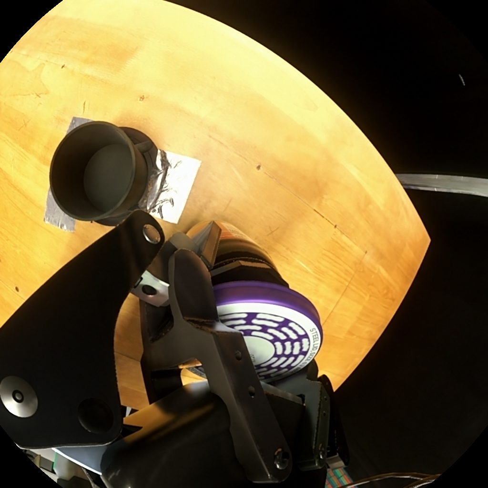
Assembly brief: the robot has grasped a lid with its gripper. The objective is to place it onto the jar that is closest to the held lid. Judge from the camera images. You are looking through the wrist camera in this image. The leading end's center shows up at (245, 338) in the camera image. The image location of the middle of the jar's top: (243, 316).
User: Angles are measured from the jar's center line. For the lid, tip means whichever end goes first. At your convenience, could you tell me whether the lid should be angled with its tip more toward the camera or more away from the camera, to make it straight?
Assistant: Away
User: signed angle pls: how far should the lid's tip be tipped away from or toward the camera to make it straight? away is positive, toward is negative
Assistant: +7°
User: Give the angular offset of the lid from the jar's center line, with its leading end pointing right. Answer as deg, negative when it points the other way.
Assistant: 18
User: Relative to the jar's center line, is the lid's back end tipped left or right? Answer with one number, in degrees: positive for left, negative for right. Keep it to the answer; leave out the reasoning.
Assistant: 18
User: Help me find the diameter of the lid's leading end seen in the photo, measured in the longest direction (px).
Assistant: 150 px
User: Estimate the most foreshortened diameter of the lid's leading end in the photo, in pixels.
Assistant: 93 px
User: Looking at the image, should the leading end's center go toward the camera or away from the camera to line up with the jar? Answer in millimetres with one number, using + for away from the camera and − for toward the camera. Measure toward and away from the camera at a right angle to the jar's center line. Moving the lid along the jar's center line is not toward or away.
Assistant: 5.2
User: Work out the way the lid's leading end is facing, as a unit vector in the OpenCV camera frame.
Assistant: [-0.02, -0.46, 0.89]
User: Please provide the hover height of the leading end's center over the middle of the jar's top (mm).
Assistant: 22.6 mm
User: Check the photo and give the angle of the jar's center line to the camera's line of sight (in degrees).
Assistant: 38°
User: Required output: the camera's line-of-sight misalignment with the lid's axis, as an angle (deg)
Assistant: 53°
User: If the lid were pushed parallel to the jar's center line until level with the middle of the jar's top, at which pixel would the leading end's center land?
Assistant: (233, 312)
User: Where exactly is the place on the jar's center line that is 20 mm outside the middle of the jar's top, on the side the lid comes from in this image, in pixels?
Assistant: (255, 339)
